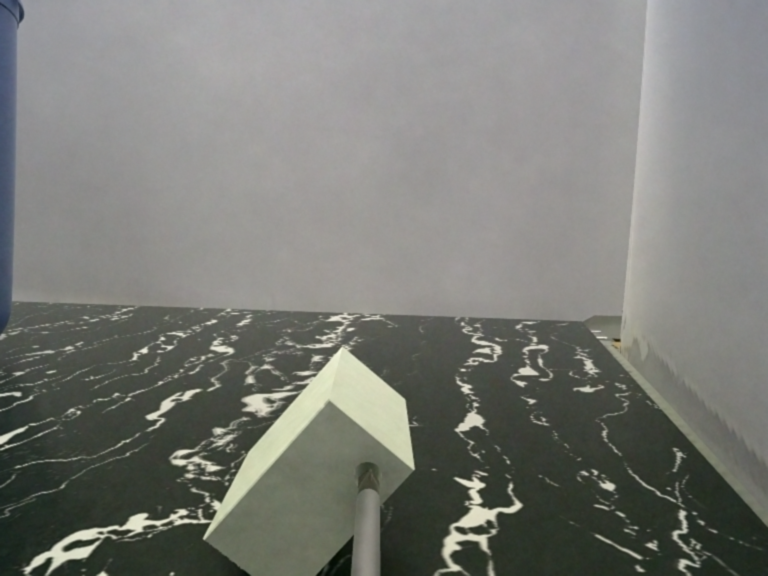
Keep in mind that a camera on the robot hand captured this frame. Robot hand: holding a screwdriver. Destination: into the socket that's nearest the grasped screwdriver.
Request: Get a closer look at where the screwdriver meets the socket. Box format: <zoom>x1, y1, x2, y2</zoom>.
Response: <zoom>320, 420, 420, 520</zoom>
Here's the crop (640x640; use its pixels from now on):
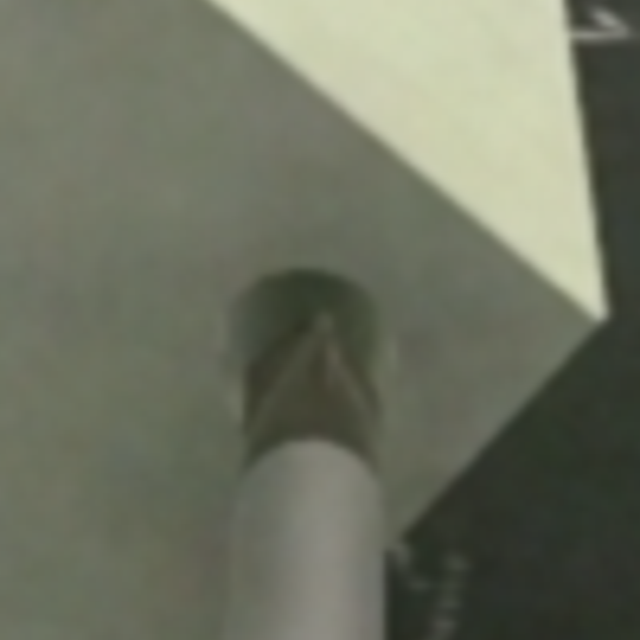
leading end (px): (315, 327)

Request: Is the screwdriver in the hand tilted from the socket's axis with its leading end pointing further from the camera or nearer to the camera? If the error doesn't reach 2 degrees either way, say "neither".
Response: neither
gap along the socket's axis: 2 mm
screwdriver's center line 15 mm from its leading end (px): (309, 496)
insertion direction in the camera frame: [-0.01, -0.15, 0.99]
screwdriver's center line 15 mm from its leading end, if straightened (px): (309, 501)

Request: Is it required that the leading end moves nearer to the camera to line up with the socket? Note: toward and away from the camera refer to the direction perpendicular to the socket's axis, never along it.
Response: no

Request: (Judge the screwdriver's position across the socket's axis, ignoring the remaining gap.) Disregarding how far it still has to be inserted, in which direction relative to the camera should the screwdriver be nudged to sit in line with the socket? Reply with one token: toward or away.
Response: away
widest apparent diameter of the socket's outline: 186 px
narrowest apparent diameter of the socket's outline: 173 px
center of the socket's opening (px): (303, 356)
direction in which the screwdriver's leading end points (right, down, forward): [-0.01, -0.13, 0.99]
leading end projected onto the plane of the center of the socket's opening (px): (316, 308)
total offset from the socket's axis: 2 mm
